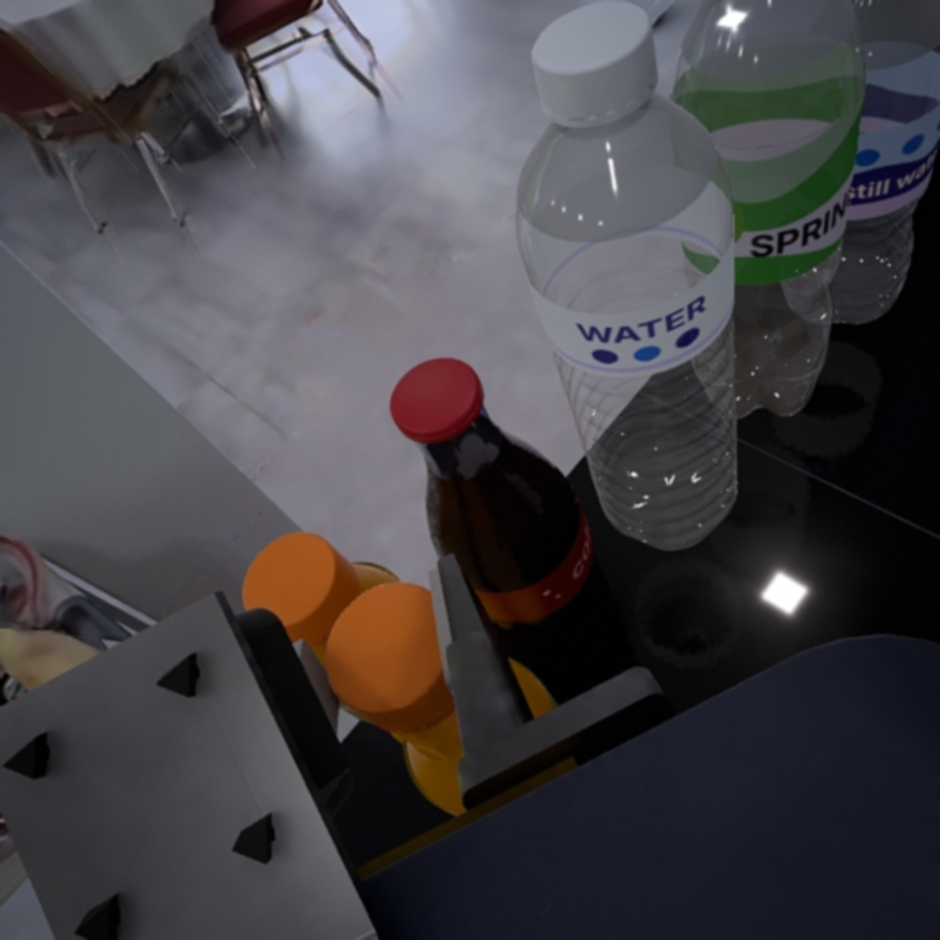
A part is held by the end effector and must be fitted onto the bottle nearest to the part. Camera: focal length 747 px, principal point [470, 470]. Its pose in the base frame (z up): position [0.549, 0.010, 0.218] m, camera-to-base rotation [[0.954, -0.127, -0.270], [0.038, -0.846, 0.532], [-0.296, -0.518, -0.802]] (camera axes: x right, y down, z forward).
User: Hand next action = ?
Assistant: Move the part 3.1 mm down in the image. Then guide it straight on.

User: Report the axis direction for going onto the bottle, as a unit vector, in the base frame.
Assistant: [0.00, 0.00, -1.00]

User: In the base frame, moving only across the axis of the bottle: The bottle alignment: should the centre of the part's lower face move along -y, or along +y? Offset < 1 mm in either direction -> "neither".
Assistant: -y

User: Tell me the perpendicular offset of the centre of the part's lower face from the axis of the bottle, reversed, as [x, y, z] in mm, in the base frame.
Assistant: [0.8, -3.1, 0.0]

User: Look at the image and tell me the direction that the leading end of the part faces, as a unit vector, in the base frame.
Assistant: [0.00, 0.00, -1.00]

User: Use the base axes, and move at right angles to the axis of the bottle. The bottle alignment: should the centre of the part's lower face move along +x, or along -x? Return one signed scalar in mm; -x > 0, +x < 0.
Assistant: -0.8

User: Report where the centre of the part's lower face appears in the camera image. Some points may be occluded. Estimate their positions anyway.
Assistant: [413, 667]

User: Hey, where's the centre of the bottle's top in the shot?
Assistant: [434, 694]

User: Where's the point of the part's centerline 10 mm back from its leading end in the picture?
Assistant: [398, 654]

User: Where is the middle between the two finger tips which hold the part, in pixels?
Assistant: [383, 631]

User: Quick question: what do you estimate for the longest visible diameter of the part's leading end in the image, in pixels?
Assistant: 133

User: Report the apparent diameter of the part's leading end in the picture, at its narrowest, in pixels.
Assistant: 114

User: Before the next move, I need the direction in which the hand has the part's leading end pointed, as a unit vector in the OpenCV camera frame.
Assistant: [0.30, 0.52, 0.80]

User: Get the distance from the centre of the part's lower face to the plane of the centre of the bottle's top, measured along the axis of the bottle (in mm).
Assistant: 13.6

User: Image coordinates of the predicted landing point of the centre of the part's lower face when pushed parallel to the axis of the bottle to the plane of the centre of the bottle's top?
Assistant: [432, 683]

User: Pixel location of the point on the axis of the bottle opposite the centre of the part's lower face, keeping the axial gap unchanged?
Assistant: [415, 679]

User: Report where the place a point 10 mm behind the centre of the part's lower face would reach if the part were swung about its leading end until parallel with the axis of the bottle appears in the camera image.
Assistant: [398, 654]
